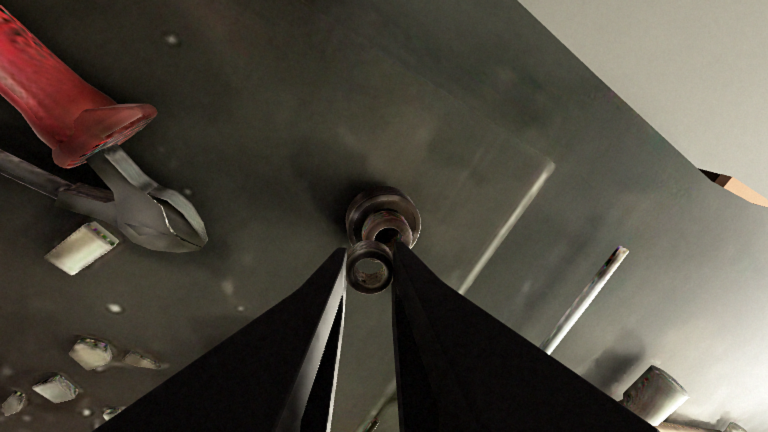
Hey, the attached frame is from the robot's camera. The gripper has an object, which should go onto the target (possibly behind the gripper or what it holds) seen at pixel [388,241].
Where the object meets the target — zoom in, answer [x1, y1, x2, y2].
[250, 140, 430, 320]
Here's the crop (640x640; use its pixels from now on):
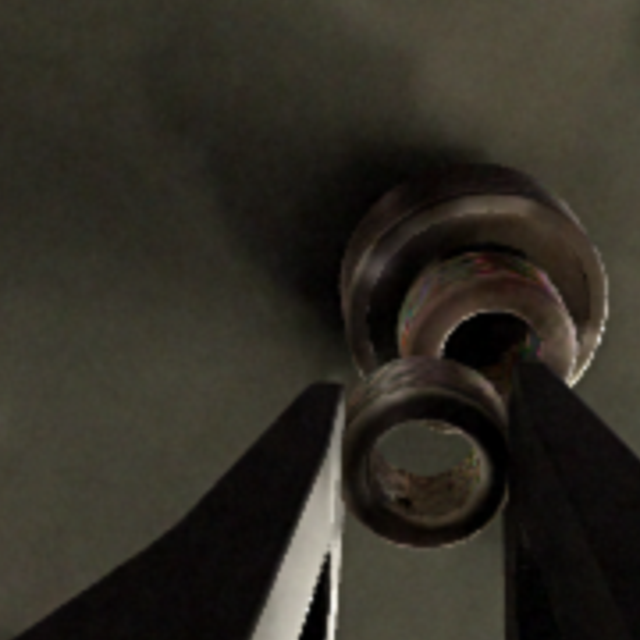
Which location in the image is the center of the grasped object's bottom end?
(425, 429)
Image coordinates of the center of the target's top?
(492, 359)
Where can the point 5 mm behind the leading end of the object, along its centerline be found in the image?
(425, 454)
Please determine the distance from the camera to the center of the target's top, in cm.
12.3 cm
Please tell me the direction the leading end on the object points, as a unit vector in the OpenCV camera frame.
[-0.04, -0.33, 0.94]
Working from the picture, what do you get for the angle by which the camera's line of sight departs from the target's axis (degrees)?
31
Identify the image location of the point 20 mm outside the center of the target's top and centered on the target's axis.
(534, 463)
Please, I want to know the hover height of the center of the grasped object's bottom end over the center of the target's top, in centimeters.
1.27
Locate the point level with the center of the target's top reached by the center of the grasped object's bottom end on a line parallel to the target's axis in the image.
(408, 365)
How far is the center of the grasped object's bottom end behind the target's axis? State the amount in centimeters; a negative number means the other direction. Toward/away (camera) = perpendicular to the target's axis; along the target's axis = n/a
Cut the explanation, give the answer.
-0.25
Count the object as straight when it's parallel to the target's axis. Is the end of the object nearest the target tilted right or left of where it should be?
right
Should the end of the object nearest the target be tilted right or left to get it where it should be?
left
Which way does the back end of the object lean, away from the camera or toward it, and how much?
Toward the camera, 7 degrees.
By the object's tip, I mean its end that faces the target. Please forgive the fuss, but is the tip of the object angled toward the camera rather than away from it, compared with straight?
No
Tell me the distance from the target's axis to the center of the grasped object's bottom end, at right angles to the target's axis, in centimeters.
0.90
